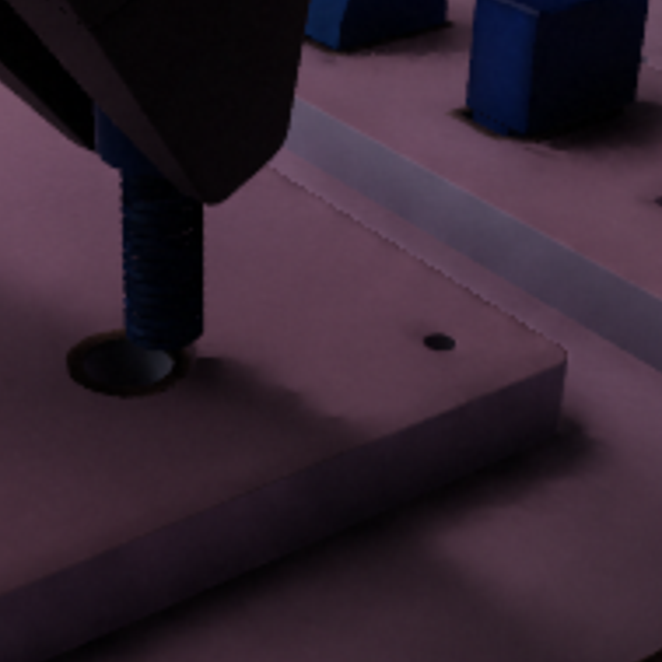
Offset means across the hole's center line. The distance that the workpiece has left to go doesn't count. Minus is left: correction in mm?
-3.7 mm
